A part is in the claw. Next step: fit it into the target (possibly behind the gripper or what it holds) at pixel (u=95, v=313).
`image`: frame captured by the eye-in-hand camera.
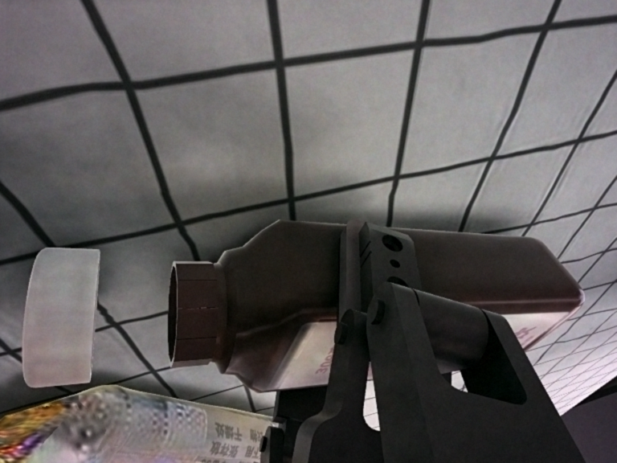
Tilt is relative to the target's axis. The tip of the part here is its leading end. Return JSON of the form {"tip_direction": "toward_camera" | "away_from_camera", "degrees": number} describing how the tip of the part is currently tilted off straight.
{"tip_direction": "away_from_camera", "degrees": 3}
